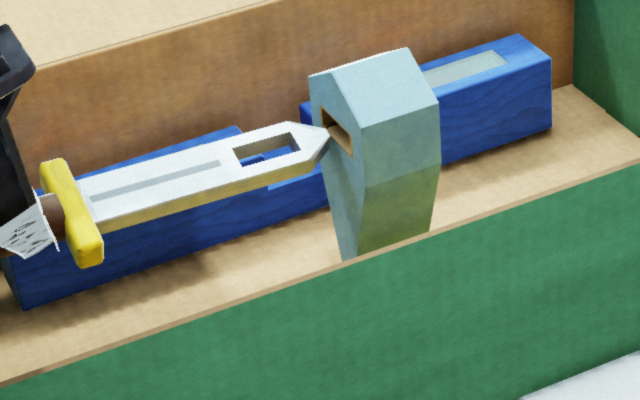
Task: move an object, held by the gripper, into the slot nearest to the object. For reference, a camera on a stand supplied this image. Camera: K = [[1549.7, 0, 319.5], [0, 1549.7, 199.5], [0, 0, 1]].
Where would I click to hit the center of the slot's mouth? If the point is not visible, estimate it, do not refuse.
[336, 131]
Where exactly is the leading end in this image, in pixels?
[328, 138]
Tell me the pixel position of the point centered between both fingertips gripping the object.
[26, 228]
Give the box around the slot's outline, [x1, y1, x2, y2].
[321, 107, 351, 155]
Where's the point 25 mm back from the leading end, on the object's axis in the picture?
[261, 157]
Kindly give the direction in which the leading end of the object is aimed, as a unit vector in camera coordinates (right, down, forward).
[0.90, -0.27, 0.33]
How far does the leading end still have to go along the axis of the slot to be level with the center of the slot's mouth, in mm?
0.9 mm
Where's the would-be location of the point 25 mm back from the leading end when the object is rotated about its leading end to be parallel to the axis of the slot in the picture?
[261, 160]
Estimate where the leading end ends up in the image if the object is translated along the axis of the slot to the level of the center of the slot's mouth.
[330, 137]
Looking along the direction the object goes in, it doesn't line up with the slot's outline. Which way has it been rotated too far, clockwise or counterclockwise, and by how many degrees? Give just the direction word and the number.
clockwise 18
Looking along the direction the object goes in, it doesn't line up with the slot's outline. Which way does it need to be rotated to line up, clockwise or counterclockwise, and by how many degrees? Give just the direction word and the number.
counterclockwise 18
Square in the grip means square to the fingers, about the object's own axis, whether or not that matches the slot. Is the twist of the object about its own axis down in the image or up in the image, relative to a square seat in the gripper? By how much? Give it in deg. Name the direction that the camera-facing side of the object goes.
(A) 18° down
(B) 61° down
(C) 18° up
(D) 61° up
A
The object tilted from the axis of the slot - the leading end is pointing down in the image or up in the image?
down
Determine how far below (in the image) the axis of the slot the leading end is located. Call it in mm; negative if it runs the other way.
1.4
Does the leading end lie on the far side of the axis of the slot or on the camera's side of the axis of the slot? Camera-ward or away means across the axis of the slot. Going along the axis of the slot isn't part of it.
far side
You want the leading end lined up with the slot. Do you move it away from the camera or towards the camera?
towards
